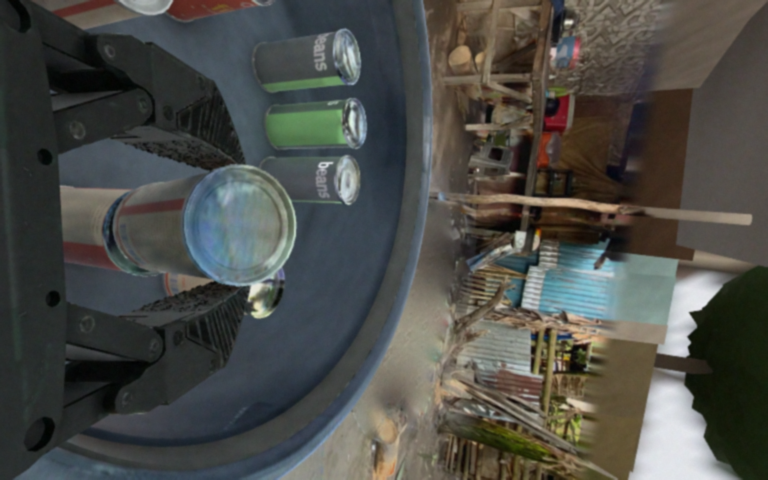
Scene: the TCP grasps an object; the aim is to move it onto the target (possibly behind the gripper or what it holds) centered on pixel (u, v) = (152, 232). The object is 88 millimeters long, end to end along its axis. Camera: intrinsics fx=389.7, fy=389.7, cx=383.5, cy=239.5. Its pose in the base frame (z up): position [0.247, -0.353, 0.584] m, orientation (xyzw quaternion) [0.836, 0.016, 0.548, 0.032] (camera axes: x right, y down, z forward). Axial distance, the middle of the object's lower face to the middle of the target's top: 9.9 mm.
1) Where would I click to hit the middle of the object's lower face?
(165, 227)
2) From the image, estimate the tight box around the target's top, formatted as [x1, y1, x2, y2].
[105, 188, 190, 276]
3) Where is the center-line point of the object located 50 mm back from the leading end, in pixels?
(205, 226)
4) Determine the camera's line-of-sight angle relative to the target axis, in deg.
36 degrees
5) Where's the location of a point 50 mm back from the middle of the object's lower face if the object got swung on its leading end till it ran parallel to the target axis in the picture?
(232, 233)
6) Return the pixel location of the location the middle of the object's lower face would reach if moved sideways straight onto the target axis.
(164, 233)
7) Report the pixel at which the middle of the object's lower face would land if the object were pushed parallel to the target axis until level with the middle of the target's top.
(153, 226)
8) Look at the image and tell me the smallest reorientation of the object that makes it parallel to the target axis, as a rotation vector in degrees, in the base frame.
[3, 17, 0]
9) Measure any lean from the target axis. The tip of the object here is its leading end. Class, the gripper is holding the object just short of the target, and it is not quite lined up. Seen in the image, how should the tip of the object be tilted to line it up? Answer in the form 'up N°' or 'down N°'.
up 2°
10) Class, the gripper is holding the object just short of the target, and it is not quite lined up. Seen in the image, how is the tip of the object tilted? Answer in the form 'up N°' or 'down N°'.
down 2°
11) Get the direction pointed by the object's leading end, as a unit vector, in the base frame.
[0.30, -0.06, -0.95]
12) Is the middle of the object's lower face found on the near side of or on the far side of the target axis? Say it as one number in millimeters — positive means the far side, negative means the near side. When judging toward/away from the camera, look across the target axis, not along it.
+0.2
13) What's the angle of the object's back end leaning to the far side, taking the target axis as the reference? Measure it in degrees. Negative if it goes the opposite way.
-18
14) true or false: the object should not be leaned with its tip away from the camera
true
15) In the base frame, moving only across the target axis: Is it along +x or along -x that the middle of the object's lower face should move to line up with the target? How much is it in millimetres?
-x, 0.4 mm
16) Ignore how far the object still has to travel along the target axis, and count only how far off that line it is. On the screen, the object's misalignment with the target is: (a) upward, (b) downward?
(a) upward
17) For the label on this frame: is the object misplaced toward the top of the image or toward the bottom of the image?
Top
